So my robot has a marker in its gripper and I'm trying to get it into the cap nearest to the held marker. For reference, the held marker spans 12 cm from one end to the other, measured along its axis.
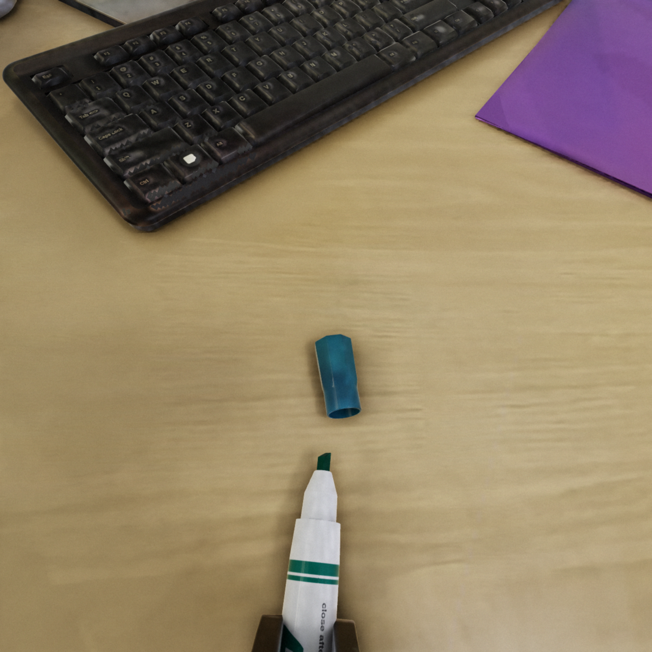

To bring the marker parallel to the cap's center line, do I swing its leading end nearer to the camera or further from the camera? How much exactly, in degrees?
Nearer, 2 deg

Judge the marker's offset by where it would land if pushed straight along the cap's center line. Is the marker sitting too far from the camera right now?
No
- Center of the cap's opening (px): [344, 413]
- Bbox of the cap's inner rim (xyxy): [328, 407, 359, 418]
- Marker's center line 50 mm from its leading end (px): [311, 608]
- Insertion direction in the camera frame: [-0.14, -0.87, 0.48]
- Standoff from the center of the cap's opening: 15.7 mm
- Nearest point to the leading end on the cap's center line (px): [350, 451]
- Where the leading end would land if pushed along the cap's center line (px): [320, 412]
